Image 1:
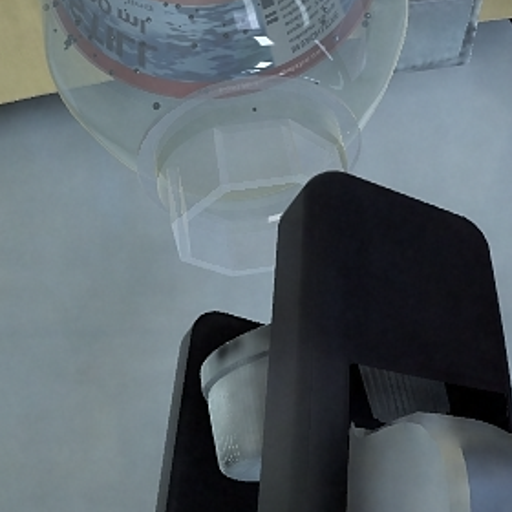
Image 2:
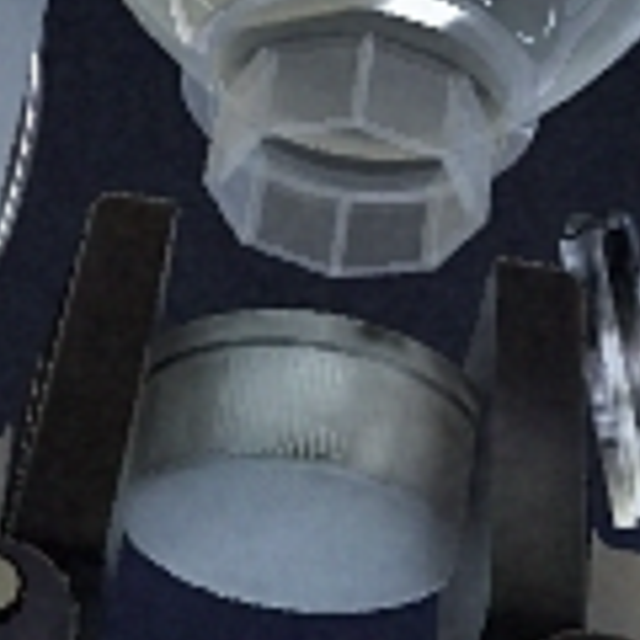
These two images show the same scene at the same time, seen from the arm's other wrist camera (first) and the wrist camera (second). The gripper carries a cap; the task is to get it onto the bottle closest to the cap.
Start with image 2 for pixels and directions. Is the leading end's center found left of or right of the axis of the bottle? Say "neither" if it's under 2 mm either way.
neither
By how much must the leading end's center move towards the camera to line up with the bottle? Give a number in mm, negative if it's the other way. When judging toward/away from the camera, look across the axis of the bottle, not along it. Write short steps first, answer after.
Image 2: leading end at [309, 404], bottle at [345, 201]
Image 1: leading end at [324, 356], bottle at [263, 231]
Let g be the gap along the axis, d the offset away from image 2's camera, and s the offset to the right in image 2
s ≈ -0.6 mm
In image 2 it looks 16.4 mm out along the axis: 0.82 g + 0.57 d = 16.4
In image 1 it looks 4.3 mm across the axis (right is positive): 0.89 d + 0.46 s = 4.3
Solving: g = 16.4 mm, d = 5.1 mm
=> +5.1
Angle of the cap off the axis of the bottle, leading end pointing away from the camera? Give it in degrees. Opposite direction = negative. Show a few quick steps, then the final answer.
If it were straight, the cap would be seen about 61° from end-on
It's seen about 61° from end-on
Its rear end leans 61 - 61 = 0°
=> 0
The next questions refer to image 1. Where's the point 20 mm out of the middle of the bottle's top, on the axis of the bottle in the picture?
[292, 385]
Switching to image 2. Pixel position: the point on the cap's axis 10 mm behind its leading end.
[293, 516]
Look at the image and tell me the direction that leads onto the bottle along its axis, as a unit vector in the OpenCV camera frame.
[0.13, -0.82, 0.56]
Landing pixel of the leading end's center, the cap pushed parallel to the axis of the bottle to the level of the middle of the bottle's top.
[333, 234]
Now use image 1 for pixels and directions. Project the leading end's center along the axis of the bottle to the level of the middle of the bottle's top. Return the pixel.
[297, 236]
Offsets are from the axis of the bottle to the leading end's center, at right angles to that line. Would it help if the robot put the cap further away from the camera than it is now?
No
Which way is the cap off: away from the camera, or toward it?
away
